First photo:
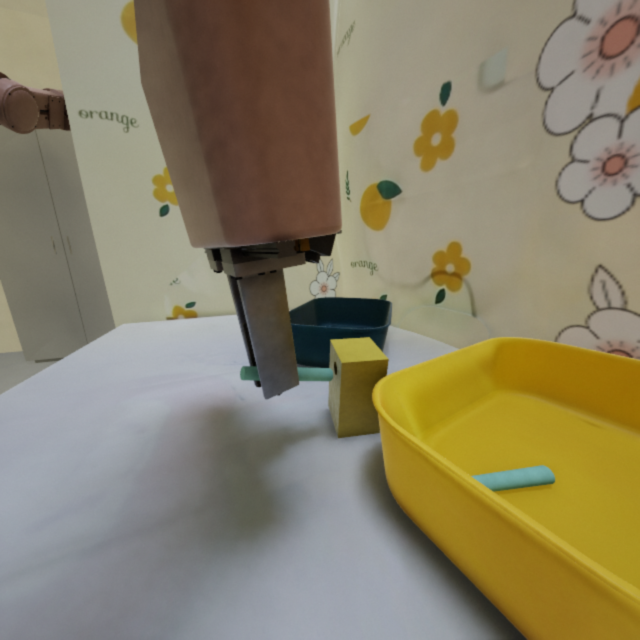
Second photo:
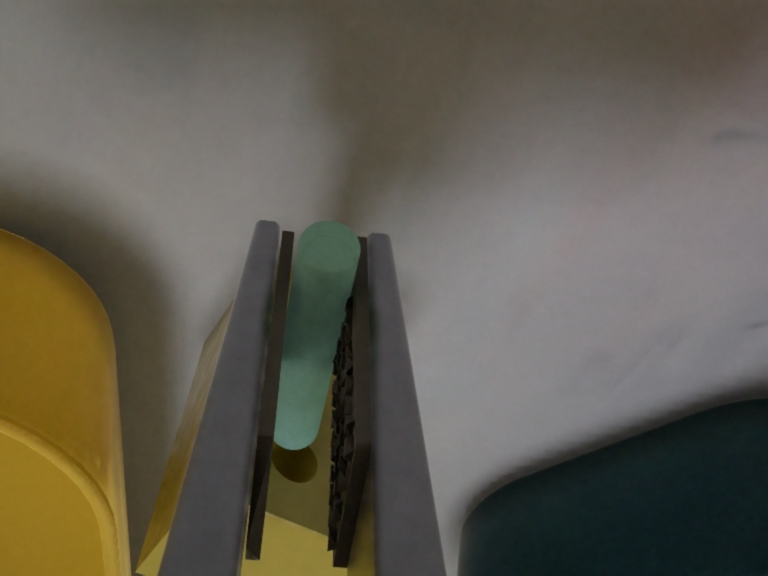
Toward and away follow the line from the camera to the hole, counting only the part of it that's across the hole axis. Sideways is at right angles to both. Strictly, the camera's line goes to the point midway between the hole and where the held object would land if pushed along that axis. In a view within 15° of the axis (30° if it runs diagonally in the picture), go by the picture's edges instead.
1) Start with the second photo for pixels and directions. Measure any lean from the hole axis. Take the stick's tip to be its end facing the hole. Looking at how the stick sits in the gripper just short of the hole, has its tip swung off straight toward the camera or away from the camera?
Its tip has swung 26° away from the camera.
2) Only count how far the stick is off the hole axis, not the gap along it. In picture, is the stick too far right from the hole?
No
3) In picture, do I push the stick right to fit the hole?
Yes
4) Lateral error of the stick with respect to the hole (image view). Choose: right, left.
Left
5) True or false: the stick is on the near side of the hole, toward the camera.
False
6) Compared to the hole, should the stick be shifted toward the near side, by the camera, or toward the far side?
Toward the near side, 1.4 mm.
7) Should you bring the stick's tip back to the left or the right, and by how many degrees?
The left, 10°
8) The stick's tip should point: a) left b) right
a
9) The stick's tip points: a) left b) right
b
